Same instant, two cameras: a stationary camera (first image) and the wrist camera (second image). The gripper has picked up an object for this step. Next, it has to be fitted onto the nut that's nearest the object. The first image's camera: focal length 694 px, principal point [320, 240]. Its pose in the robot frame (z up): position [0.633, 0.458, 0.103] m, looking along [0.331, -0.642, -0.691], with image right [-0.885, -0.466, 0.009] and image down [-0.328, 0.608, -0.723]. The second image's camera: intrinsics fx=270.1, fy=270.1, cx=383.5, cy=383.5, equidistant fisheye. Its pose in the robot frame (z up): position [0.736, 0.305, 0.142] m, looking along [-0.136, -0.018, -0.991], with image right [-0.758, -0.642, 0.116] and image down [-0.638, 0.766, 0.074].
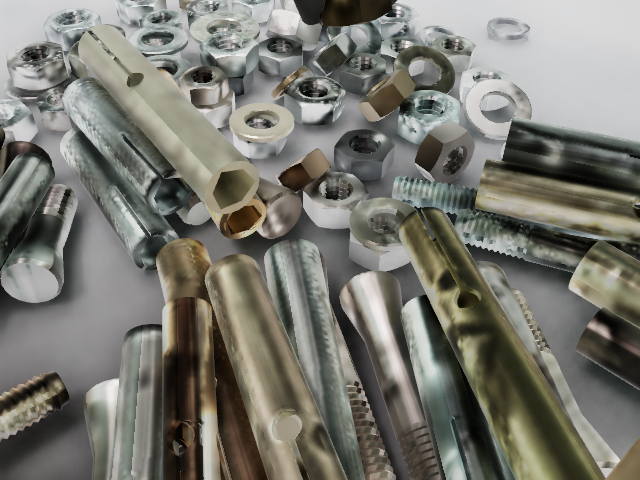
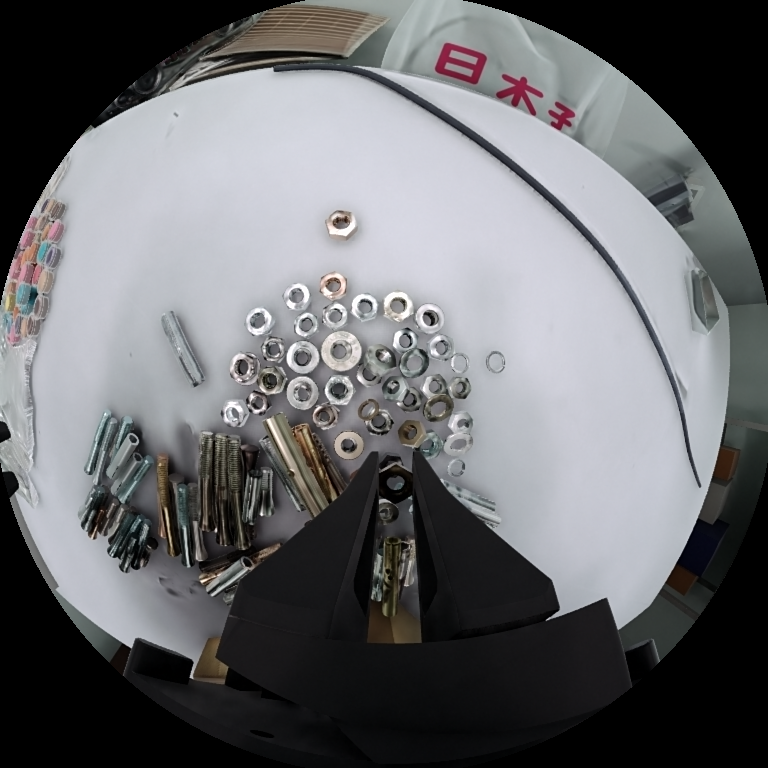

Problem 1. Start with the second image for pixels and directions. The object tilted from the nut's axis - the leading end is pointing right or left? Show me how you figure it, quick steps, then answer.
Leading end at [395, 481]
10 mm back along its center line: [396, 486]
If it were straight, that would be at [399, 491]
The difference has a component of 1.4 px left
At about 2.55 px/mm, that's 1.4 / 2.55 = 0.5 mm
Its tail end leans asin(0.5 / 10) = 3° that way, so its leading end points right
Answer: right

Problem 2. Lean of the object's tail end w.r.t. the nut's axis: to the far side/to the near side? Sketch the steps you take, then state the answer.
If it were straight, the object would be seen about 26° from end-on
It's seen about 12° from end-on
Its tail end leans 26 - 12 = 14° to the near side, so its leading end points to the far side
Answer: near side

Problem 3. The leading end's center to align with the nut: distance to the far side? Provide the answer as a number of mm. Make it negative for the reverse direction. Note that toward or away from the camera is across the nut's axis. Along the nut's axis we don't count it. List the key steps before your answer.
The second image: leading end at [395, 481], nut at [391, 467]
The first image: leading end at [353, 15], nut at [365, 143]
Let g be the gap along the axis, d the offset away from the second image's camera, and s the offset to the right in the second image
s ≈ -0.8 mm
In the second image it looks 6.3 mm out along the axis: 0.4 g + 0.92 d + 0.01 s = 6.3
In the first image it looks 26.6 mm out along the axis: 0.81 g - 0.47 d + 0.35 s = 26.6
Solving: g = 29.7 mm, d = -6.0 mm
Answer: 6.0

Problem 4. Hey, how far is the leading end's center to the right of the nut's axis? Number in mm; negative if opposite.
-0.8
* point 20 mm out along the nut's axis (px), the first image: [370, 68]
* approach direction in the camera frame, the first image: [-0.01, 0.72, 0.69]
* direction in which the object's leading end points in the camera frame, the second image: [0.02, 0.14, 0.99]
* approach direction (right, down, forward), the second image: [-0.12, -0.07, 0.99]
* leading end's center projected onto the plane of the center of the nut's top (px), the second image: [386, 458]
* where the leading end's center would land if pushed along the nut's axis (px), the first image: [348, 132]

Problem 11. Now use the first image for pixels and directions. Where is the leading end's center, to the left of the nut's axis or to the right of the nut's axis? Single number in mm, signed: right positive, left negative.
-4.1

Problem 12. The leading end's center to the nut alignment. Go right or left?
right
